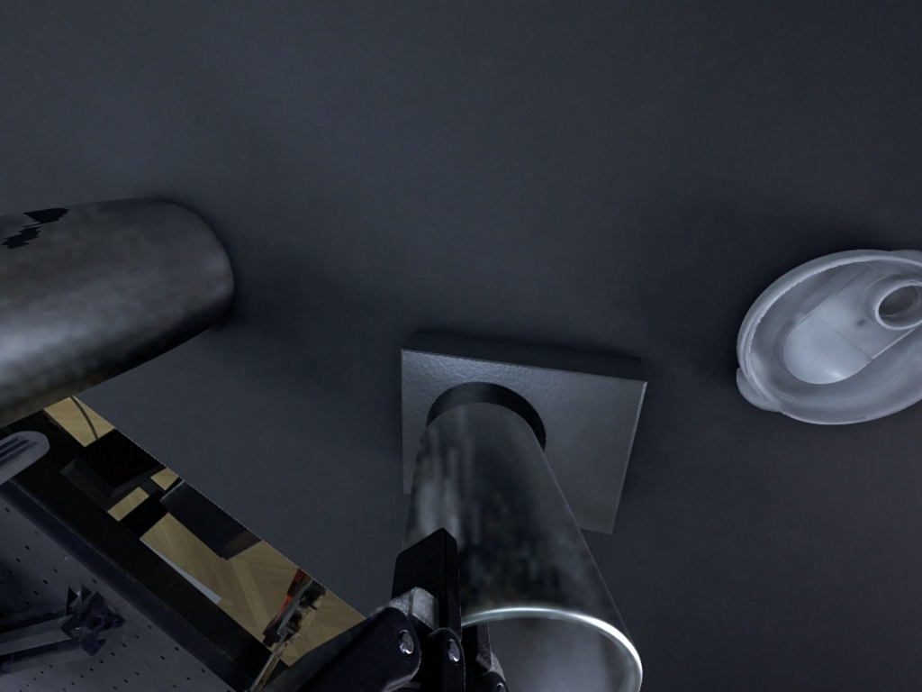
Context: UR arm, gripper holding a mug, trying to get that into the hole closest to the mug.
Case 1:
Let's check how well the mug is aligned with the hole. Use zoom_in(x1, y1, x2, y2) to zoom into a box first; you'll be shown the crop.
zoom_in(190, 162, 720, 692)
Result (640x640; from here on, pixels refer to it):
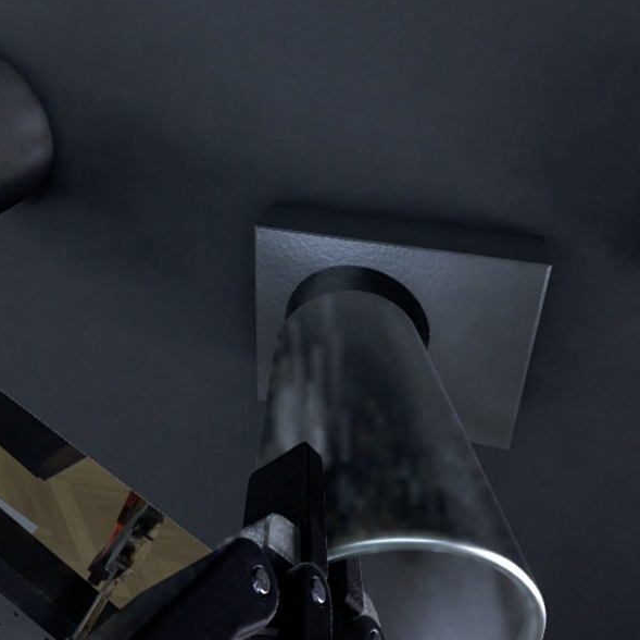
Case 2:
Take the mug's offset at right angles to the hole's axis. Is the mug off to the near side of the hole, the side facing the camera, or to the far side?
far
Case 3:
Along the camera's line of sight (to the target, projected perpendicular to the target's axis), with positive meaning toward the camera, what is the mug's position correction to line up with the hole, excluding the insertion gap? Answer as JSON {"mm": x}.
{"mm": 5.7}
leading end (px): [346, 350]
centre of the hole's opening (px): [355, 330]
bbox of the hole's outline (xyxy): [284, 265, 429, 389]
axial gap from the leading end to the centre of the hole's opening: 0.0094 m
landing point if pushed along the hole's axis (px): [350, 338]
